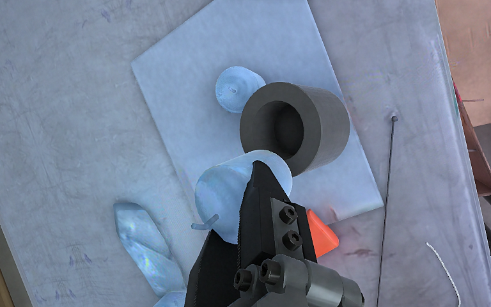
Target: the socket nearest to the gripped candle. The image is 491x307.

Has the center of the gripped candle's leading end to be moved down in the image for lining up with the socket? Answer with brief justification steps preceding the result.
Leading end at (265, 177), socket at (276, 131)
Gap along the axis ≈ 23.9 mm
Pushed straight in, it lands at (286, 170)
Its miss has a component of 40.7 px down in the image
Scale that way ≈ 1.58 px/mm
Offset = 40.7 / 1.58 = 25.8 mm
So: no
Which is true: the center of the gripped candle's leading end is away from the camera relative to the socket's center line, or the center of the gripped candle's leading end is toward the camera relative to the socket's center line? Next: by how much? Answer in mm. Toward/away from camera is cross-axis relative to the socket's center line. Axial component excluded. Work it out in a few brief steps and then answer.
Leading end at (265, 177), socket at (276, 131)
Gap along the axis ≈ 23.9 mm
Pushed straight in, it lands at (286, 170)
Its miss has a component of 2.2 px toward the camera
Scale that way ≈ 1.35 px/mm
Offset = 2.2 / 1.35 = 1.6 mm
So: toward, 1.6 mm
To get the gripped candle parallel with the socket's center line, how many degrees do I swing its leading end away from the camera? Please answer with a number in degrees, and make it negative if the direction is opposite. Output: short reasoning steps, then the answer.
Leading end at (265, 177)
50 mm back along its center line: (215, 215)
If it were straight, that would be at (199, 198)
The difference has a component of 9.8 px toward the camera
At about 1.6 px/mm, that's 9.8 / 1.6 = 6.1 mm
Its tail end leans asin(6.1 / 50) = 7° that way, so its leading end points away from the camera
So: -7
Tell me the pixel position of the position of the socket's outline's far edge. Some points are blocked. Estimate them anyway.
(252, 137)
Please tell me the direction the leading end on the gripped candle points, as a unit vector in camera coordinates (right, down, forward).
[0.48, -0.25, 0.84]
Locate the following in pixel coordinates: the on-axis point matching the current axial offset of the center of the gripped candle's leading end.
(254, 133)
